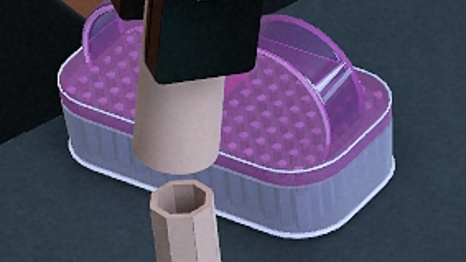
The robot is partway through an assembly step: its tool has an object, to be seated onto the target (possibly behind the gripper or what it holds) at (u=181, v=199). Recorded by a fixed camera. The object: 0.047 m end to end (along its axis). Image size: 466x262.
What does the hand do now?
Swing the object's top 9 degrees left, pivoting on its leading end. Then slide it straight on.
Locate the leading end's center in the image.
(175, 147)
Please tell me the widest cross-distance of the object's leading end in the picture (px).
87
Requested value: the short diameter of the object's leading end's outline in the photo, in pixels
53
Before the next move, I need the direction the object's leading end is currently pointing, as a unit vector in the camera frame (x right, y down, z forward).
[-0.05, 0.77, 0.63]
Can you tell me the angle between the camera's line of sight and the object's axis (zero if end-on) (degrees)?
52
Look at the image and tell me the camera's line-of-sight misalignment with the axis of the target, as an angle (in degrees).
53
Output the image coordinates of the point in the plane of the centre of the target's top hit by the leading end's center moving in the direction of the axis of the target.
(181, 199)
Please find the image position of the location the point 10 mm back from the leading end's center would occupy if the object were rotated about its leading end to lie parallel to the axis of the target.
(170, 108)
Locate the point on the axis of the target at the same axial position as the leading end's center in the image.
(175, 147)
